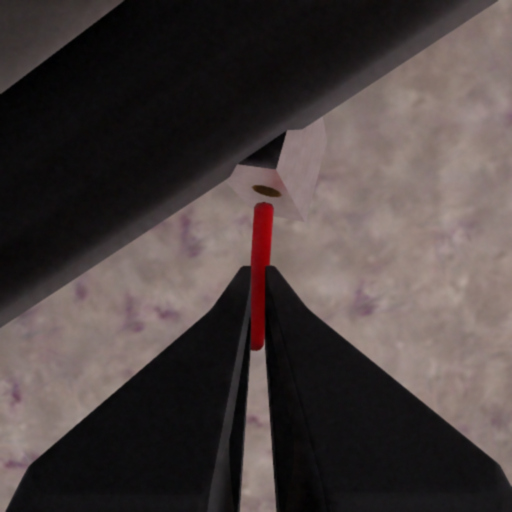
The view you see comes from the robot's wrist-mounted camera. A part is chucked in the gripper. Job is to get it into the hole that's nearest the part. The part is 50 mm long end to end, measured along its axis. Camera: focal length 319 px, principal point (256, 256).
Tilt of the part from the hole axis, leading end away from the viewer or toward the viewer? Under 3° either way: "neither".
toward
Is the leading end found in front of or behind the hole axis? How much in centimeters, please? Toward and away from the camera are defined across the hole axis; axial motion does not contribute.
behind, 0.3 cm
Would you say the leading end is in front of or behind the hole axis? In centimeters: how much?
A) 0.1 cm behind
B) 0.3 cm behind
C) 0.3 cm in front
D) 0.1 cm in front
B
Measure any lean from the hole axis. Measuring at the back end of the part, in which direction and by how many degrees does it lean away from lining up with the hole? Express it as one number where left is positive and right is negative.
-12°
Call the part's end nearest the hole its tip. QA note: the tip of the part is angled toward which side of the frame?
Left
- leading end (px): (264, 202)
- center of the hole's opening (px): (266, 191)
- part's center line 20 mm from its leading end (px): (260, 263)
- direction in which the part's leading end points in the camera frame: [0.06, -0.99, -0.15]
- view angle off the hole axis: 73°
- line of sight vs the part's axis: 89°
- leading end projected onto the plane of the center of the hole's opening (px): (266, 194)
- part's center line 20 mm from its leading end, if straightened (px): (247, 262)
